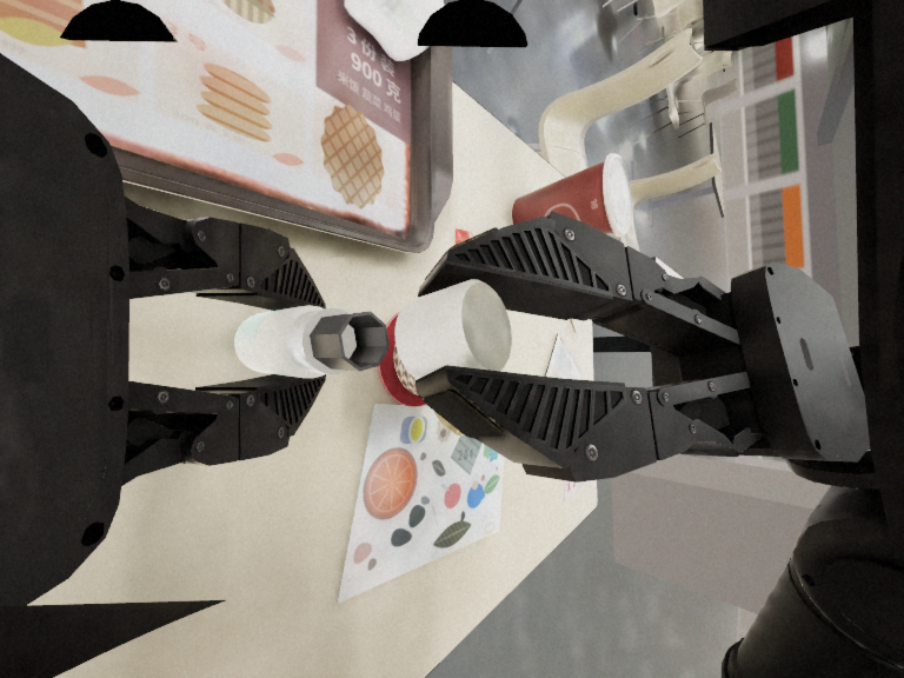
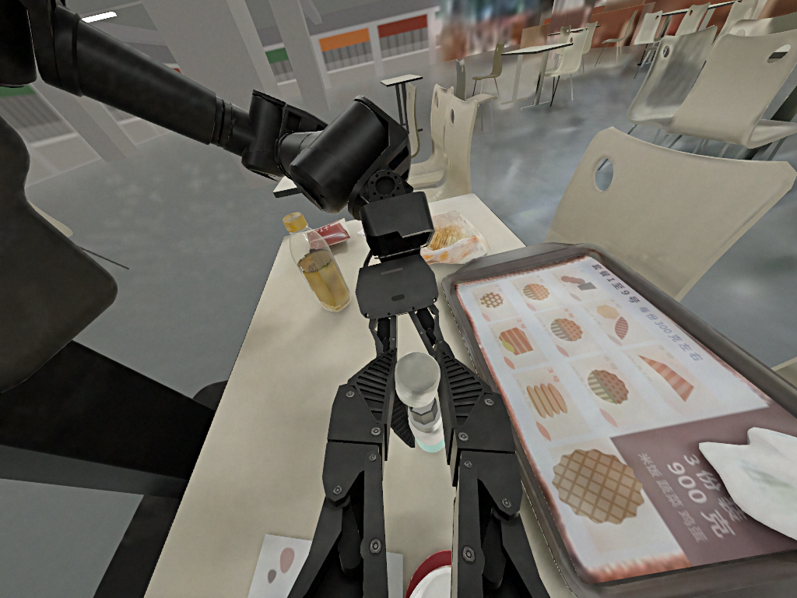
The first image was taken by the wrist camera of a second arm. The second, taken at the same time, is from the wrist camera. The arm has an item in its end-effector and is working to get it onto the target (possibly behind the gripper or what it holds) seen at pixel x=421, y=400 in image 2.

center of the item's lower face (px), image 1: (427, 340)
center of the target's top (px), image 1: (365, 340)
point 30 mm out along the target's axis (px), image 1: (415, 339)
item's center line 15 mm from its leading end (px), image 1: (461, 332)
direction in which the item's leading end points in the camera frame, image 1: [-0.77, 0.17, 0.61]
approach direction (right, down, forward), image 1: [-0.75, 0.02, 0.66]
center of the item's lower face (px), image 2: (416, 386)
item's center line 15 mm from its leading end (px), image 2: (417, 377)
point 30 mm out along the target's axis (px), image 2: (416, 385)
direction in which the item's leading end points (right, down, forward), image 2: [0.02, 0.67, 0.74]
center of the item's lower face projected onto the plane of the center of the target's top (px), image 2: (421, 403)
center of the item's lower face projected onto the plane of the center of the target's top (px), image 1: (370, 341)

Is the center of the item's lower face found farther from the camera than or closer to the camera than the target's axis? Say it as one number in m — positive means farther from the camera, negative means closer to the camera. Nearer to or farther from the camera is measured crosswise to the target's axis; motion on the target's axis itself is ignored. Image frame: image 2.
-0.002

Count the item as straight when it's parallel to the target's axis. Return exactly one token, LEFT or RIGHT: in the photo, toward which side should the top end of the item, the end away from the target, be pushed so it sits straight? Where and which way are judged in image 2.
LEFT

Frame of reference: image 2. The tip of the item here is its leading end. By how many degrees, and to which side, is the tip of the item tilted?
8.7° to the left

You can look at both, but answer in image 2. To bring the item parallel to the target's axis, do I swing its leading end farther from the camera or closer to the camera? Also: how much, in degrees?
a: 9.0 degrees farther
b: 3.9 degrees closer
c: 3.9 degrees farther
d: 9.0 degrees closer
b

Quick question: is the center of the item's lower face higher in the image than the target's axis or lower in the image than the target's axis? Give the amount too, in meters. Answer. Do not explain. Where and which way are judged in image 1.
0.000 m
